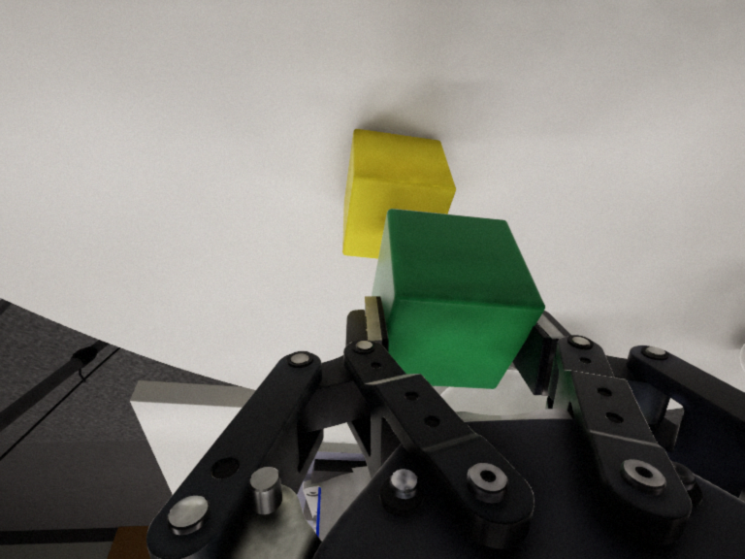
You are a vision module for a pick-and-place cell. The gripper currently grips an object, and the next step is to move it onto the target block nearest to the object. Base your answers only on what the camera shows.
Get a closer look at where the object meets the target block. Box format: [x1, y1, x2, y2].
[300, 120, 650, 470]
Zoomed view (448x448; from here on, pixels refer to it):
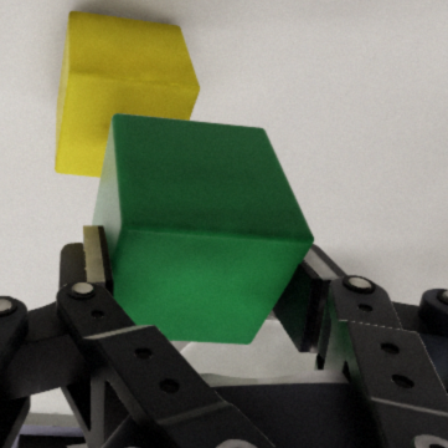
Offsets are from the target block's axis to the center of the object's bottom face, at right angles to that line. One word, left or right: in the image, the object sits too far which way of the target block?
right
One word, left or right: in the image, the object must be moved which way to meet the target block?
left
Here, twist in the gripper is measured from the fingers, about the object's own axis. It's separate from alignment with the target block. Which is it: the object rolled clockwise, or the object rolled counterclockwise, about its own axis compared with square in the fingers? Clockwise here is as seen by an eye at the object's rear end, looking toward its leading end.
clockwise
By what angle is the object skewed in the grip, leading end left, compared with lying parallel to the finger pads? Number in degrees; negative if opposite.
-0.7
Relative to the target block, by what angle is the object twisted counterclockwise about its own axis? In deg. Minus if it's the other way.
1.4
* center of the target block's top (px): (123, 134)
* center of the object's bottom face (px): (171, 177)
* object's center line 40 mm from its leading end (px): (190, 267)
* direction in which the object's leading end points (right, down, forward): [-0.03, -0.69, 0.73]
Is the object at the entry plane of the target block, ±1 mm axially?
no
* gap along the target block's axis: 30.1 mm
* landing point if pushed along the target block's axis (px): (160, 125)
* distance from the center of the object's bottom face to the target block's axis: 14.9 mm
